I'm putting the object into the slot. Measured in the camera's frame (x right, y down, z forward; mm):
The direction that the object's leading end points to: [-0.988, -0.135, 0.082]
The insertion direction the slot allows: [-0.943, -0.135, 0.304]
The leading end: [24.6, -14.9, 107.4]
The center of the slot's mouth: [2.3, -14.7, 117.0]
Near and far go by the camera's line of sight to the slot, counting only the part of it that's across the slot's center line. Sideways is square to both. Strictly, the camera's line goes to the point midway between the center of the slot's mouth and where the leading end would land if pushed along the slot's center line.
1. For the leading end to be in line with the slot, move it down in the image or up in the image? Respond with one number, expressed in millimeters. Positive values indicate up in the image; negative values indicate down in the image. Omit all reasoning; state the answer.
-3.8

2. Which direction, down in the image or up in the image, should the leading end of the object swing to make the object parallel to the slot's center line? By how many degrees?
Down, 2°

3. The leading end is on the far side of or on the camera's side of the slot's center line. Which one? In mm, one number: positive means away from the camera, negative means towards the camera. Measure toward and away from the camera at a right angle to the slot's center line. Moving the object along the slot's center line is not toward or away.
-1.9

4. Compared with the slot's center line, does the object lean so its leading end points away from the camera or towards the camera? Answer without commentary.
Towards
